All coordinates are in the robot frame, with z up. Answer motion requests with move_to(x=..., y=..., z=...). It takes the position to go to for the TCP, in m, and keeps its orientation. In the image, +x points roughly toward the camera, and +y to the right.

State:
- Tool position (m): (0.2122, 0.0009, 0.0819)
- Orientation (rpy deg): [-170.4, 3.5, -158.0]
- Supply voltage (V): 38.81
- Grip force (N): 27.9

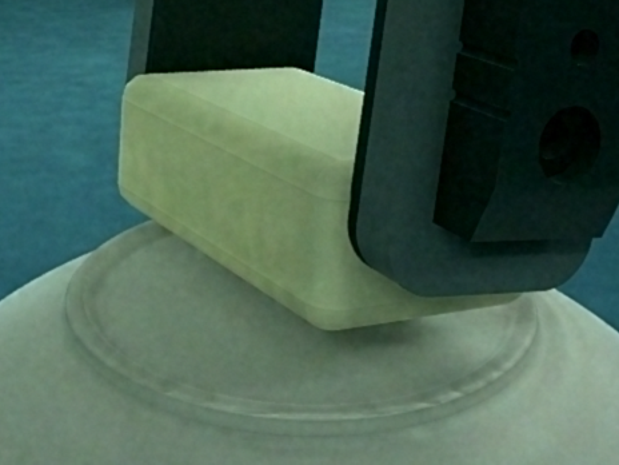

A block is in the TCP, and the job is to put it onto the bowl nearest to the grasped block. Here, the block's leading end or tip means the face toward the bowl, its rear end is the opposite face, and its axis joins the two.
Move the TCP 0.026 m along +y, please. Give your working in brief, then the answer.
Now at (0.2122, 0.0009, 0.0819)
Move by (0.0000, 0.0260, 0.0000)
x: 0.2122 + 0.0000 = 0.2122
y: 0.0009 + 0.0260 = 0.0269
z: 0.0819 + 0.0000 = 0.0819
Final answer: move_to(x=0.2122, y=0.0269, z=0.0819)

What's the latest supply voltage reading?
38.81 V
